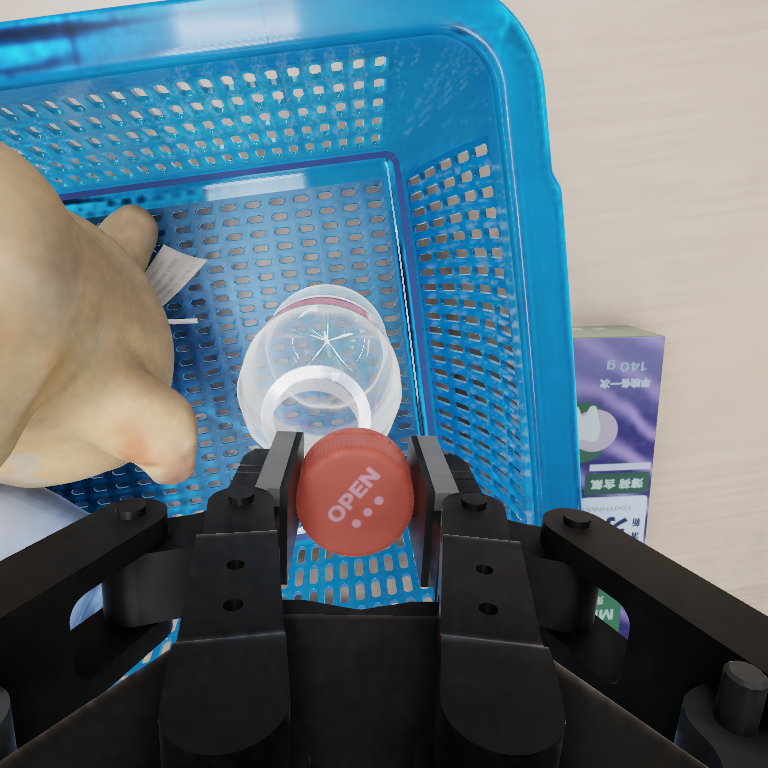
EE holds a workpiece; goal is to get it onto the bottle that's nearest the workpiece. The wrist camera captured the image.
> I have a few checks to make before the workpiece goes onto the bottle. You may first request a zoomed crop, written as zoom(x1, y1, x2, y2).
zoom(160, 280, 450, 570)
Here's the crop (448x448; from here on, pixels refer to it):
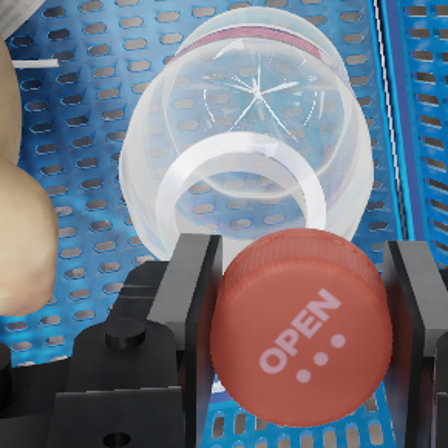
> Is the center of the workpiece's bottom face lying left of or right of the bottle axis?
right
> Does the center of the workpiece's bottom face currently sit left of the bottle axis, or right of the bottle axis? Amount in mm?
right, 11.4 mm
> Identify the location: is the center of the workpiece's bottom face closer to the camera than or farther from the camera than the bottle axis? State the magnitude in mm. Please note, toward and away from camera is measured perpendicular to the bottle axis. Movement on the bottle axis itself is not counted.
farther, 9.2 mm
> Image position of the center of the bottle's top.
[240, 216]
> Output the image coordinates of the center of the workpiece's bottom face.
[301, 310]
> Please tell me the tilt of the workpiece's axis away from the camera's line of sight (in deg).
22°
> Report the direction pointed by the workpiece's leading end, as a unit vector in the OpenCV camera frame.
[-0.05, -0.21, 0.98]
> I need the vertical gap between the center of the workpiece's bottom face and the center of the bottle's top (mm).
22.3 mm
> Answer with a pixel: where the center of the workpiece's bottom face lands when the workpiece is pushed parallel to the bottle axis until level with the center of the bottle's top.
[299, 264]
